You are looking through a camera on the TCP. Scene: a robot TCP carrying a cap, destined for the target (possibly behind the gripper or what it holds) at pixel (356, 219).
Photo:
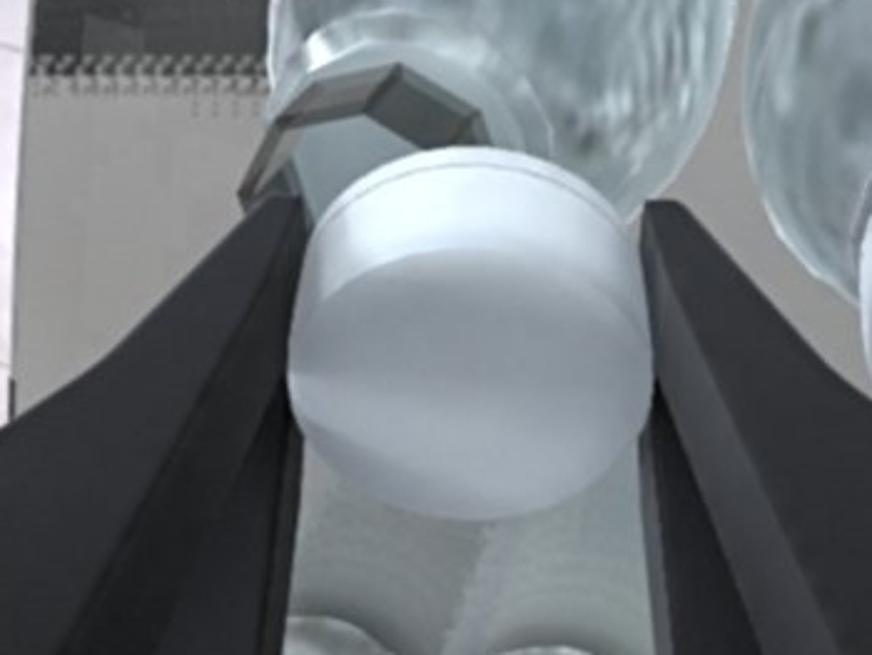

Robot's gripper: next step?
Tilt the cap's back end 12.5° to the left and 8.3° toward the top of the picture, pivoting on its leading end. Shift the cap 12 mm to the left and 2 mm toward the top of the picture. Then guide it straight on.
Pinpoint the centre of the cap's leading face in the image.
(472, 289)
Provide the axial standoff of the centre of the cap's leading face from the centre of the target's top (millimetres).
7 mm
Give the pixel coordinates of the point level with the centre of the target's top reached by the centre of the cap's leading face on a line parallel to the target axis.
(491, 254)
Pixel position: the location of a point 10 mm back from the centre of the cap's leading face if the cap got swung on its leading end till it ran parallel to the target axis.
(442, 346)
